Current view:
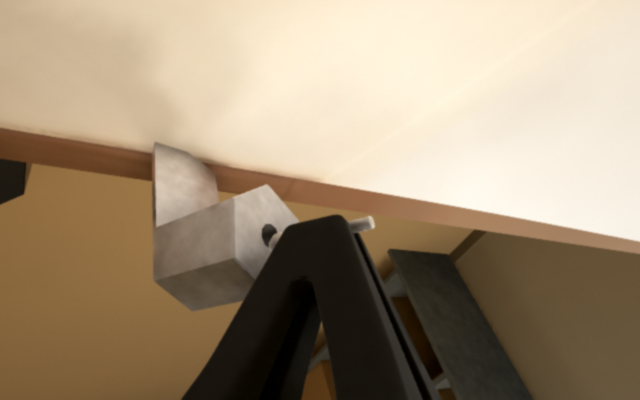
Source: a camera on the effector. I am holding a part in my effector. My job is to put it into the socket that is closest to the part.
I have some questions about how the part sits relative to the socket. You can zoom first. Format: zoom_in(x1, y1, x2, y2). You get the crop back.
zoom_in(210, 140, 420, 350)
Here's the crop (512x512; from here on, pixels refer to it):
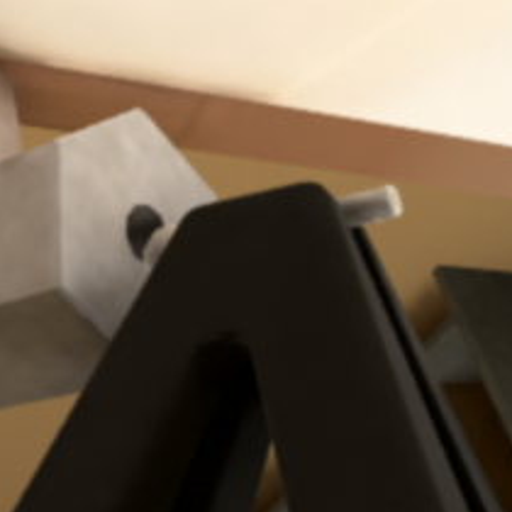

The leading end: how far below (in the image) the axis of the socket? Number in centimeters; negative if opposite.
0.26

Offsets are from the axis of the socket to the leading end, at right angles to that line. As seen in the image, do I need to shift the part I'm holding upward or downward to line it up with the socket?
upward

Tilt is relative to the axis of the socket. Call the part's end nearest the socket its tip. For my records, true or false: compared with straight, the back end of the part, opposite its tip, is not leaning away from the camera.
False

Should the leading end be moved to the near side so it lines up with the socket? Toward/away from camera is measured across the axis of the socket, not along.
no

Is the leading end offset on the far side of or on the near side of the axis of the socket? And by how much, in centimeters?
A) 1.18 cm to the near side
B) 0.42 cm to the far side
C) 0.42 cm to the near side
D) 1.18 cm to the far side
C

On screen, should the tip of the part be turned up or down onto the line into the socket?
down
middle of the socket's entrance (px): (147, 235)
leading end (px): (153, 260)
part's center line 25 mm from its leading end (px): (386, 204)
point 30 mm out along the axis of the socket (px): (404, 157)
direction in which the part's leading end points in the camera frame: [-0.86, 0.24, 0.44]
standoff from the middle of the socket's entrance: 0.32 cm
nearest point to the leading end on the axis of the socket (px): (171, 228)
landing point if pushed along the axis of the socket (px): (129, 266)
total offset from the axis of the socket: 0.49 cm
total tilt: 5°
